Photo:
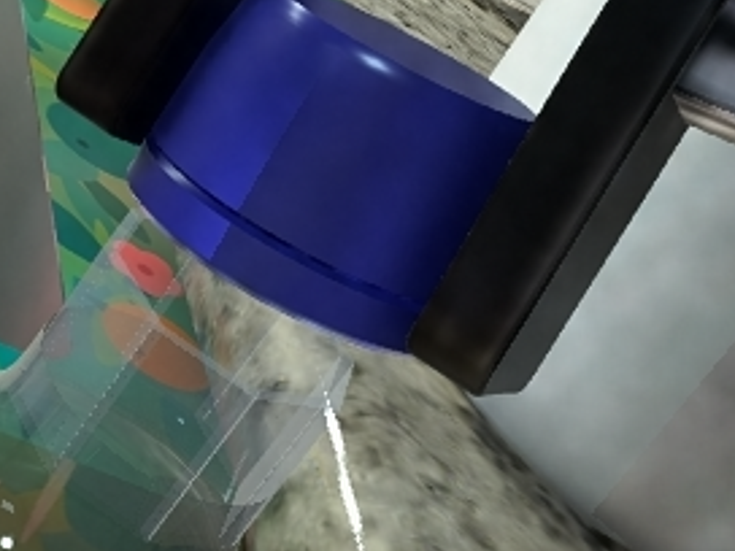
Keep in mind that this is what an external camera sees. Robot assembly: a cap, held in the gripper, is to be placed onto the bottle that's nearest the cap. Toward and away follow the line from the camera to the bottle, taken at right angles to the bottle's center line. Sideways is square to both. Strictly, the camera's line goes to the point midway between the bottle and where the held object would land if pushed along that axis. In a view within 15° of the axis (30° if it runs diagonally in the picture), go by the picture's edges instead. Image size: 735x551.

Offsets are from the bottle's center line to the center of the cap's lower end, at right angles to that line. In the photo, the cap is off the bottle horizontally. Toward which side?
The right side

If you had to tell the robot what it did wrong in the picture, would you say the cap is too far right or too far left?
I'd say it's too far right.

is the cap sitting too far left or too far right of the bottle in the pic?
too far right

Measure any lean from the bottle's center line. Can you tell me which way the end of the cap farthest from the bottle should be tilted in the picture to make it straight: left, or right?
Right

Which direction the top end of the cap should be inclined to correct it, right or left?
It should be inclined to the right.

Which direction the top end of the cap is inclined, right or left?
It is inclined to the left.

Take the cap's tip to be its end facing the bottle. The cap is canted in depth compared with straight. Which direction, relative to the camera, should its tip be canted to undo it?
Away from the camera

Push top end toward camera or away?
toward

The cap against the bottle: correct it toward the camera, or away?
toward the camera
